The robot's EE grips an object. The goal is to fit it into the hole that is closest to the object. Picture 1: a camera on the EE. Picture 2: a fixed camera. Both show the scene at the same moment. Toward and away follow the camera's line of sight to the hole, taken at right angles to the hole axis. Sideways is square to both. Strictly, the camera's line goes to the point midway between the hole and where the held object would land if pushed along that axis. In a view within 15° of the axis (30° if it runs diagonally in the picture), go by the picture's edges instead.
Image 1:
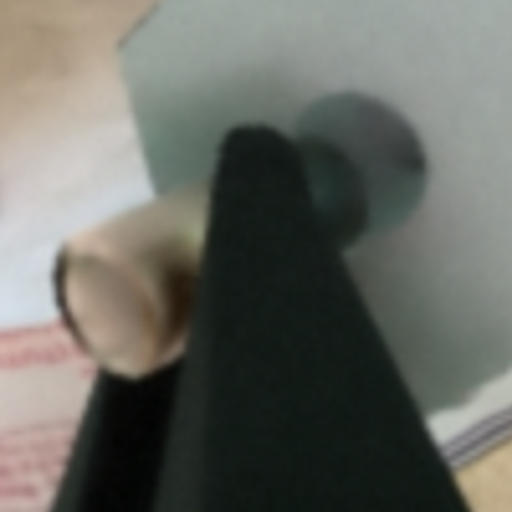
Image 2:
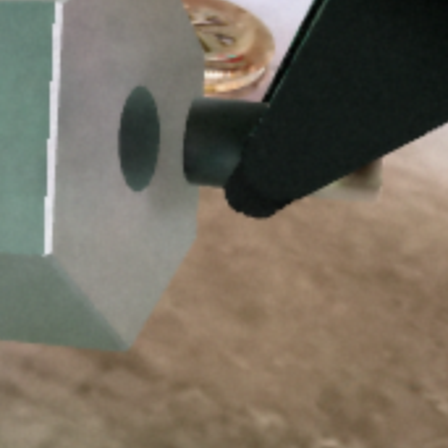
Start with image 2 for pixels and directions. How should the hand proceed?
Tilt the object's tail end 3° toward the top of the picture and 9° toward the viewer, pivoting on its leading end. Then push it straight in.
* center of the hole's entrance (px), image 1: [356, 164]
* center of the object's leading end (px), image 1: [316, 195]
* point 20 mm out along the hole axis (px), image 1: [210, 279]
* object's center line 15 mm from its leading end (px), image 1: [168, 274]
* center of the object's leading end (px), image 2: [191, 140]
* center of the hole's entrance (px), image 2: [140, 139]
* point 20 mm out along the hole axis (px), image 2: [320, 146]
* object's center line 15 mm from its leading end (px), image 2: [331, 153]
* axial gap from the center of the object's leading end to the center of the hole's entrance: 5.9 mm
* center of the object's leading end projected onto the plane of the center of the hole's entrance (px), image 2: [141, 138]
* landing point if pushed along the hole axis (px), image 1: [353, 165]
